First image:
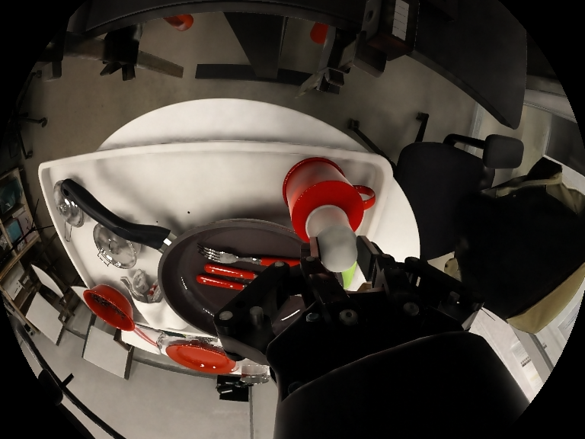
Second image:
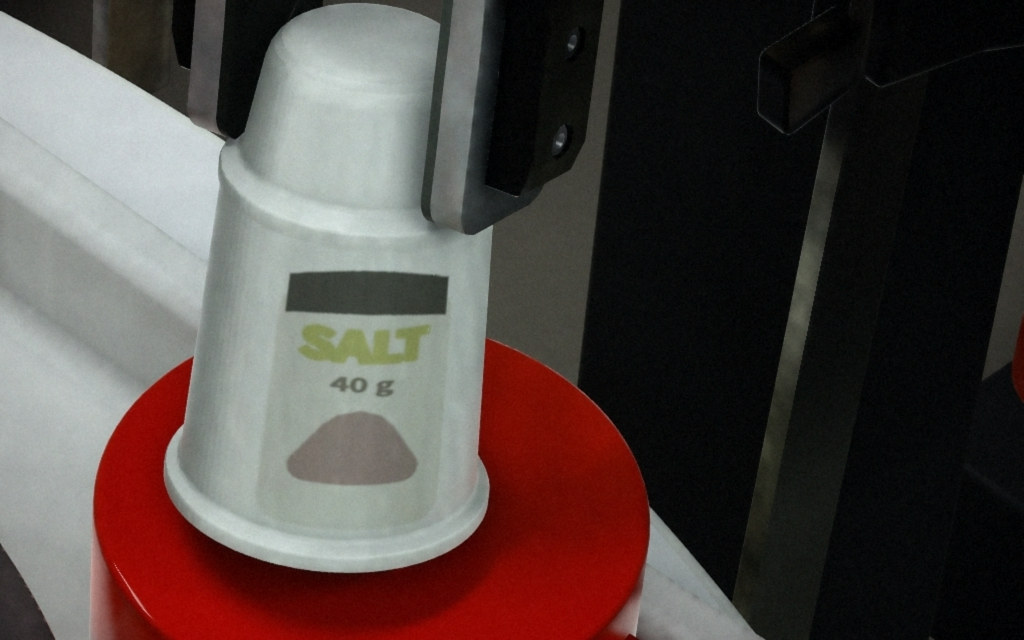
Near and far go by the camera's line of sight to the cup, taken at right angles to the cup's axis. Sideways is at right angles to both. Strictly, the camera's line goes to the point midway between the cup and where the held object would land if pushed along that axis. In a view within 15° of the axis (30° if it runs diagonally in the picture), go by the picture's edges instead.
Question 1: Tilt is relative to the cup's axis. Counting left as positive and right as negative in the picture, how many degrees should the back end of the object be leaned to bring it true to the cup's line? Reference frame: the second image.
2°

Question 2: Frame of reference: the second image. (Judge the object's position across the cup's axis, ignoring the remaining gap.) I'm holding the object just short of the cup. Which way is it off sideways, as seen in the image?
Left.

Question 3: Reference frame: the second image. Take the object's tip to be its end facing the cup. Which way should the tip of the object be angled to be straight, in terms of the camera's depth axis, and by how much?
Away from the camera, 13°

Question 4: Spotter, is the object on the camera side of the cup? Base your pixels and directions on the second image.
Yes

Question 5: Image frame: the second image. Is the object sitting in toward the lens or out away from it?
in

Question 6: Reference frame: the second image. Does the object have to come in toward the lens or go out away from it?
out
